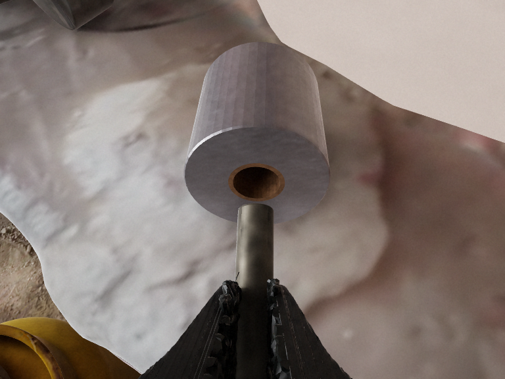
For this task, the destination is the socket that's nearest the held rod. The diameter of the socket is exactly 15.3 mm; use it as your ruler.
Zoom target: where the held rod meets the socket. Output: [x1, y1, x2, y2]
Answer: [140, 110, 370, 340]
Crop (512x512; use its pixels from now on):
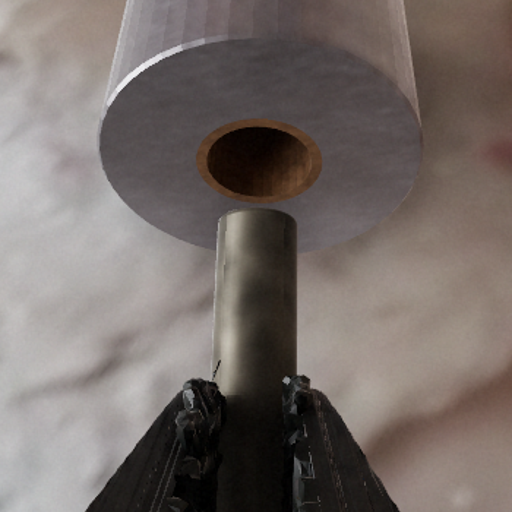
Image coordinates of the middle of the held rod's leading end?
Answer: x=258, y=220
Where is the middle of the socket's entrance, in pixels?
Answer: x=259, y=163
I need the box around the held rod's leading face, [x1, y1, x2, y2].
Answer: [218, 205, 297, 233]
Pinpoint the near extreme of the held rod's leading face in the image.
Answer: x=258, y=205
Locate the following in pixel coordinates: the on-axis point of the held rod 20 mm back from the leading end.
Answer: x=254, y=367
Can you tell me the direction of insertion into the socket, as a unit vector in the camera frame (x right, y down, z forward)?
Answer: [0.04, -0.75, 0.66]
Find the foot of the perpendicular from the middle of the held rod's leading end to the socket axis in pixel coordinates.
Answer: x=256, y=221
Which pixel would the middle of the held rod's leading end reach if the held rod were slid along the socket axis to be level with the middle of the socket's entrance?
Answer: x=260, y=161
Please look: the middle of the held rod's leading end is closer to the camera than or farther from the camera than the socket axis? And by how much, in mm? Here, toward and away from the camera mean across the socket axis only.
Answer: 0.4 mm closer
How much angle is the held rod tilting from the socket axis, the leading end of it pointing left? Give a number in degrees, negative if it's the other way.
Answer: 1
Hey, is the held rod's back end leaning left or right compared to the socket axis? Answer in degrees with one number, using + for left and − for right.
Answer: -1
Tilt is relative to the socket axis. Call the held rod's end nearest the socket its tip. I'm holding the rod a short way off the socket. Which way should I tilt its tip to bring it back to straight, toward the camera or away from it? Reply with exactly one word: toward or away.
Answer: away
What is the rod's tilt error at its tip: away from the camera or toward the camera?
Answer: The tip is off by 17° toward the camera.
